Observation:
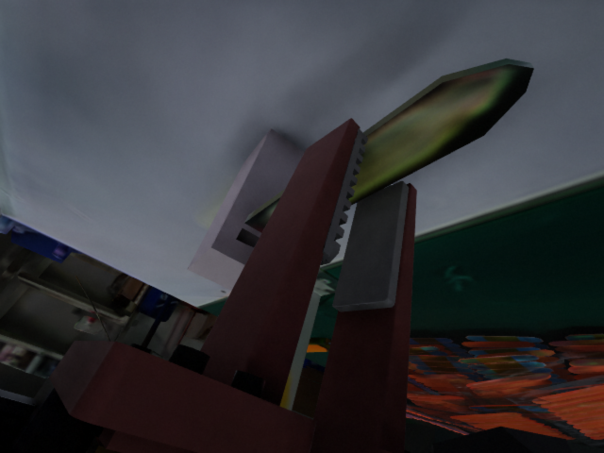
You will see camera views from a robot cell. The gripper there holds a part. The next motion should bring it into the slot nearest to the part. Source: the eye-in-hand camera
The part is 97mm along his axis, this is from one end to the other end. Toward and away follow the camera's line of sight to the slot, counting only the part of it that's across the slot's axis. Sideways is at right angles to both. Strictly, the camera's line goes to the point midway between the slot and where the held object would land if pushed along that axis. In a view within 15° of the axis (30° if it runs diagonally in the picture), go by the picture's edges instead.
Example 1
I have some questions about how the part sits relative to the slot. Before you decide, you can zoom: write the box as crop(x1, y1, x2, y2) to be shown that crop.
crop(170, 120, 390, 340)
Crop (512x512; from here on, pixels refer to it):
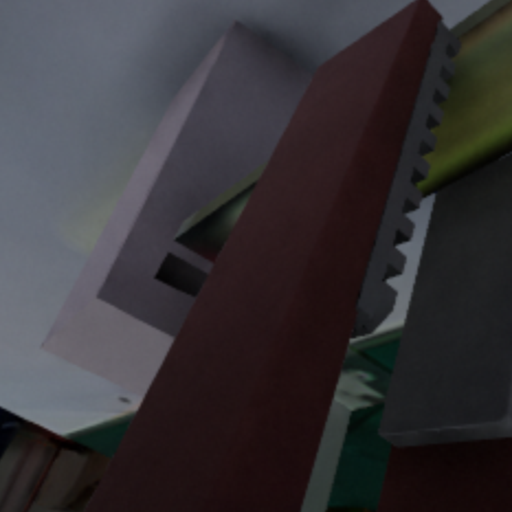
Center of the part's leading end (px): (217, 258)
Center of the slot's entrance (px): (207, 290)
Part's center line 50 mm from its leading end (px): (442, 116)
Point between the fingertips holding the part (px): (445, 120)
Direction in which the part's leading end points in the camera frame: [-0.68, 0.39, 0.62]
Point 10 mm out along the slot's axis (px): (231, 273)

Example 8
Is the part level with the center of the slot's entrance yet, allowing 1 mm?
No
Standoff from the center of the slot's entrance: 8.6 mm
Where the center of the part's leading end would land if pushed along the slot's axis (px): (197, 273)
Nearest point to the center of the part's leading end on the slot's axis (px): (227, 276)
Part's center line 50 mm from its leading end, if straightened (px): (395, 125)

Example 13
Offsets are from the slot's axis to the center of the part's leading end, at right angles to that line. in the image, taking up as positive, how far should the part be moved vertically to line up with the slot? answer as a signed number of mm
-3.6 mm

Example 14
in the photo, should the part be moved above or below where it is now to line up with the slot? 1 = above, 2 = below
2

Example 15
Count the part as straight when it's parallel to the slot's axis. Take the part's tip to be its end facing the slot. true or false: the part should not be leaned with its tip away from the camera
false

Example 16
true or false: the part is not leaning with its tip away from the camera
true
